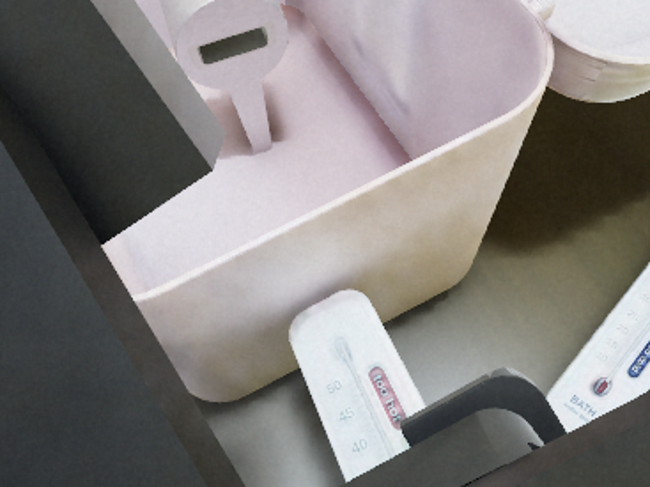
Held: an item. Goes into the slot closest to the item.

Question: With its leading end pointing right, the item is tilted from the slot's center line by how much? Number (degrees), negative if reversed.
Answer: -5
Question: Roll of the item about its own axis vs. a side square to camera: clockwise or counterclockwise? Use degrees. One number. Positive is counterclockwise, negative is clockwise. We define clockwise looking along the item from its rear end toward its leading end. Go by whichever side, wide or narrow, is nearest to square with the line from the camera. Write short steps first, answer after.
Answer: Across its leading end, its midline runs from x=296, y=322 to x=352, y=291
Square to the camera, that would run from x=295, y=320 to x=353, y=293
So it's rolled about 6° counterclockwise
=> +6
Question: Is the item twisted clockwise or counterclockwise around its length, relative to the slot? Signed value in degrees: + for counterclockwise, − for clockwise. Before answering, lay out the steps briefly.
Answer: Across its leading end, its midline runs from x=296, y=322 to x=352, y=291
Matched to the slot, that would run from x=294, y=319 to x=353, y=295
So it's rolled about 11° counterclockwise
=> +11
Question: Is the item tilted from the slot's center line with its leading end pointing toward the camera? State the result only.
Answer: no
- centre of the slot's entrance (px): x=233, y=46
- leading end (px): x=324, y=307
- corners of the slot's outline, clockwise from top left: x=196, y=47, x=265, y=25, x=269, y=45, x=203, y=66
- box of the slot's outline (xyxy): [196, 25, 269, 66]
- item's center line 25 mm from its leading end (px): x=351, y=365
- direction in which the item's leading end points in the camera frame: [-0.33, -0.73, 0.60]
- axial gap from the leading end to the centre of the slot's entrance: 126.2 mm
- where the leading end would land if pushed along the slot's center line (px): x=234, y=49
